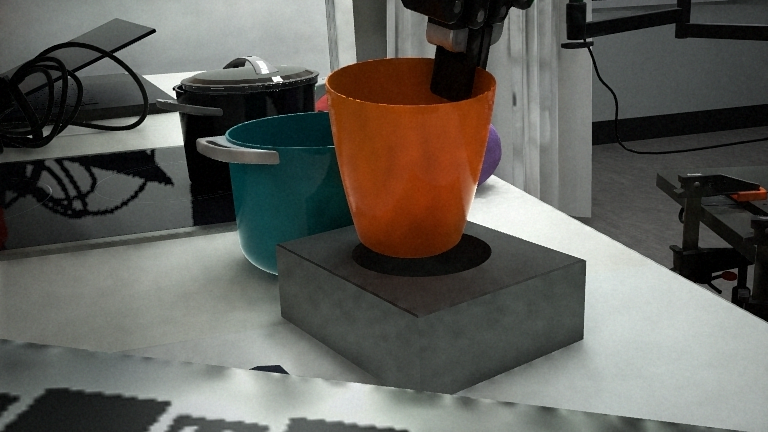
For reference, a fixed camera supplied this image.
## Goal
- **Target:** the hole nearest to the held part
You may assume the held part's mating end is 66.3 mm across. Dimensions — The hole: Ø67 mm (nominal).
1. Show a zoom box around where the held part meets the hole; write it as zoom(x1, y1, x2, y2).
zoom(300, 40, 600, 340)
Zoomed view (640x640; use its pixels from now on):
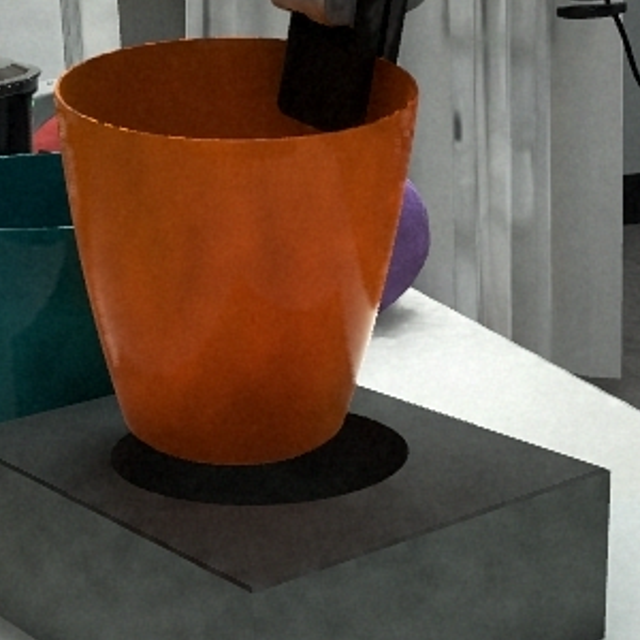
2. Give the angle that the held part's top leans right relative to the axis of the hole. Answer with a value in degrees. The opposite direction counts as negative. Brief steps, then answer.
Leading end at (234, 414)
50 mm back along its center line: (234, 211)
If it were straight, that would be at (227, 202)
The difference has a component of 6.9 px right
At about 4.52 px/mm, that's 6.9 / 4.52 = 1.5 mm
Its top leans asin(1.5 / 50) = 2° that way, so its leading end points left
=> 2
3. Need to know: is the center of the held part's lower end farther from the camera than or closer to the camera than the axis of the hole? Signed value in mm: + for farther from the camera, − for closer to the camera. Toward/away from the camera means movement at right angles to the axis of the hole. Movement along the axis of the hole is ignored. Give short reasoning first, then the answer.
Leading end at (234, 414), hole at (258, 450)
Gap along the axis ≈ 4.5 mm
Pushed straight in, it lands at (234, 432)
Its miss has a component of 19.0 px farther from the camera
Scale that way ≈ 1.45 px/mm
Offset = 19.0 / 1.45 = 13.1 mm
=> 13.1
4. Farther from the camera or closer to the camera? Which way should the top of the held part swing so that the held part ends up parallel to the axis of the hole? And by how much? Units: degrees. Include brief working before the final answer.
If it were straight, the held part would be seen about 71° from end-on
It's seen about 63° from end-on
Its top leans 71 - 63 = 8° closer to the camera, so its leading end points farther from the camera
=> Farther, 8°
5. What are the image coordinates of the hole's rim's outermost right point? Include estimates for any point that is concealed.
(408, 446)
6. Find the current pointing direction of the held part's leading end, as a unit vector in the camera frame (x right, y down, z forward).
[0.01, 0.90, 0.44]
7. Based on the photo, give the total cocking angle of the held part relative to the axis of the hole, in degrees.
9°
